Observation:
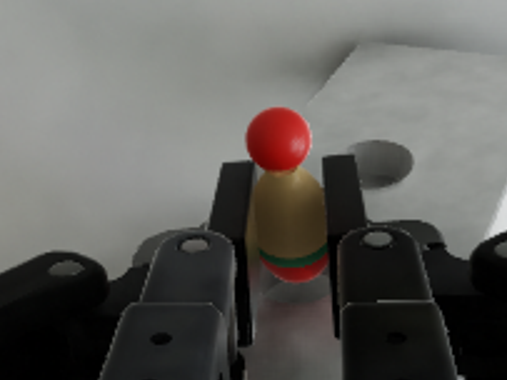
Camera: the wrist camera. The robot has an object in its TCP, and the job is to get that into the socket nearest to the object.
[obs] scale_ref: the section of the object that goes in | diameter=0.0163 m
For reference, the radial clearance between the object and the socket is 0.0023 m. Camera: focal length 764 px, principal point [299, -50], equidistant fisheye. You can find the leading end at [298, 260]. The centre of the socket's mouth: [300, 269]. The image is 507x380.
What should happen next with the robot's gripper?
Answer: Swing the object's back end 9° away from the camera, pivoting on its leading end. Move the object 3.5 mm away from the camera. Then push it straight in.
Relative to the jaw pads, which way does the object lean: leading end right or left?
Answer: Right
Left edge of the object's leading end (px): [266, 265]
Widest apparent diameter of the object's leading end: 64 px
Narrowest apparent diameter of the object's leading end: 48 px
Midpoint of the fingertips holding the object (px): [292, 198]
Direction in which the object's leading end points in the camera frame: [0.10, 0.87, 0.48]
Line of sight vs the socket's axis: 47°
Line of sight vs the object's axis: 38°
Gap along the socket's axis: 5.7 mm
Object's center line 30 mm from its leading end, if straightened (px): [278, 143]
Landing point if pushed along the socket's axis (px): [301, 280]
